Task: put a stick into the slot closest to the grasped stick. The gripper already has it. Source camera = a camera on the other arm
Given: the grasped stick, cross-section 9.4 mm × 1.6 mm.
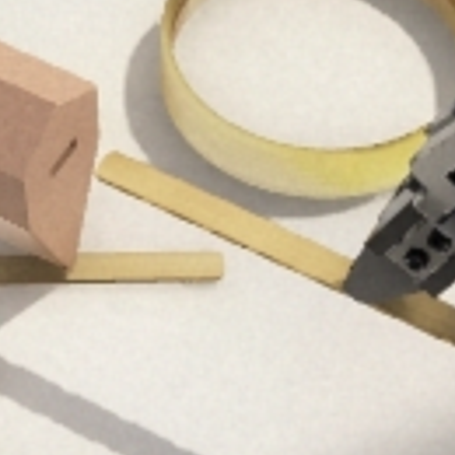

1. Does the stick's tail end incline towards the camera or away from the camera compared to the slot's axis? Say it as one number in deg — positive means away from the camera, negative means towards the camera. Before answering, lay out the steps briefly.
If it were straight, the stick would be seen about 69° from end-on
It's seen about 70° from end-on
Its tail end leans 70 - 69 = 1° away from the camera, so its leading end points towards the camera
Final answer: 1
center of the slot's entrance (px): (63, 158)
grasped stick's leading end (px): (101, 162)
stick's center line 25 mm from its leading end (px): (187, 202)
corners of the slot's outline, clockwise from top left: (75, 136), (76, 147), (51, 180), (50, 169)
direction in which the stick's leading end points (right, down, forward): [-0.85, -0.45, 0.27]
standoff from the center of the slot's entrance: 11.5 mm
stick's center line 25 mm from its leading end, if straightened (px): (187, 202)
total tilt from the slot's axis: 0 degrees
